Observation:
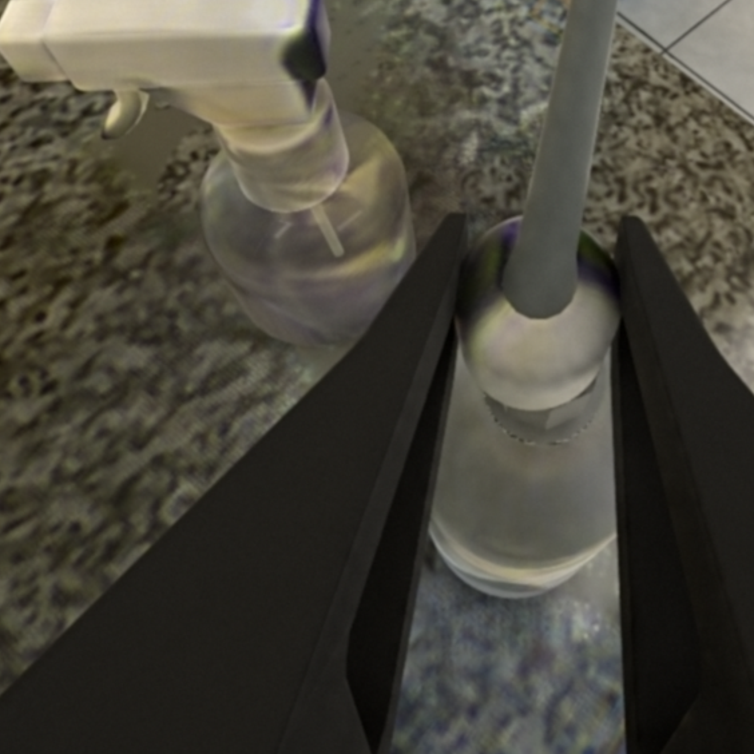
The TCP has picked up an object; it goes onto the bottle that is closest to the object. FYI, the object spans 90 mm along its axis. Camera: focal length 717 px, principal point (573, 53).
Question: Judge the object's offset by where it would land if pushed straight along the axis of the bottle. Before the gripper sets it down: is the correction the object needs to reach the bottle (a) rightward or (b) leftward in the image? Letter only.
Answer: a
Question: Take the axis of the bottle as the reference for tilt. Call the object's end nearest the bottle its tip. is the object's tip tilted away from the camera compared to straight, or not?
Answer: yes
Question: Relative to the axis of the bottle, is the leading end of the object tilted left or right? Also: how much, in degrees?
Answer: right, 1°
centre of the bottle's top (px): (550, 348)
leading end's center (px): (534, 328)
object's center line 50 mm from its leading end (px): (549, 201)
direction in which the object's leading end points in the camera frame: [-0.08, 0.59, 0.80]
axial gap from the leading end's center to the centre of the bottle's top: 10 mm
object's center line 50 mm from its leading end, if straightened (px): (561, 175)
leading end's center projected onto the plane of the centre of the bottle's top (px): (531, 347)
